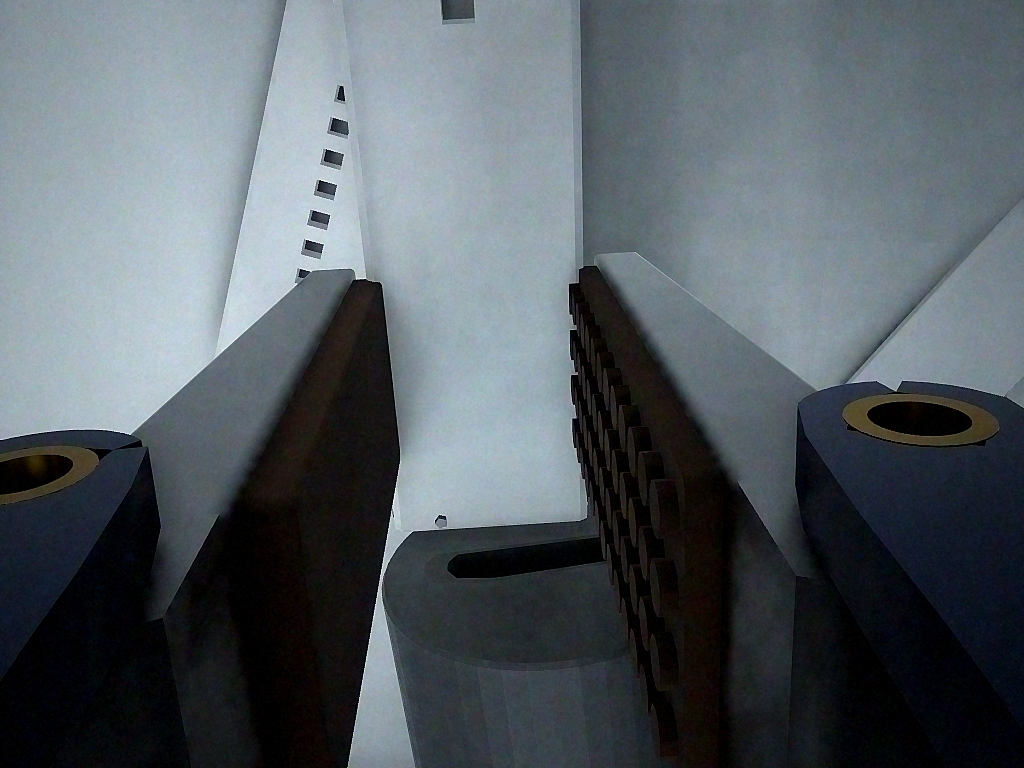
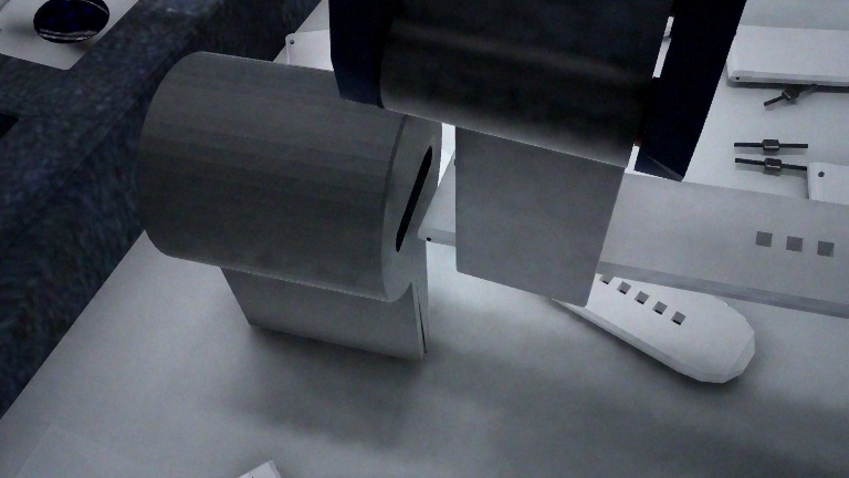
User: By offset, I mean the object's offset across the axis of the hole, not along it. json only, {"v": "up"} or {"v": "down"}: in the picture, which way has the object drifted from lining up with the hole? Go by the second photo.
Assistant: {"v": "up"}
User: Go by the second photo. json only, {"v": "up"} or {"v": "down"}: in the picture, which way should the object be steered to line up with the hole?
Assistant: {"v": "down"}
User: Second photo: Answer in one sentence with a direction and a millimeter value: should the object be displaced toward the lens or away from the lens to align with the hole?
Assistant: It should be displaced 7.9 mm toward the lens.
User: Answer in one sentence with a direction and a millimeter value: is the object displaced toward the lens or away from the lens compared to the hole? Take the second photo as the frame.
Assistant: It is displaced 7.9 mm away from the lens.
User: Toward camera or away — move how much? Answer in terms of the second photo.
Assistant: 7.9 mm toward the camera.
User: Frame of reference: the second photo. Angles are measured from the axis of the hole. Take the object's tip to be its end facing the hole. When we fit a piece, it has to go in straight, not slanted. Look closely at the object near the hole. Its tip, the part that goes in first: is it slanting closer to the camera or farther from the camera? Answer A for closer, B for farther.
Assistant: B
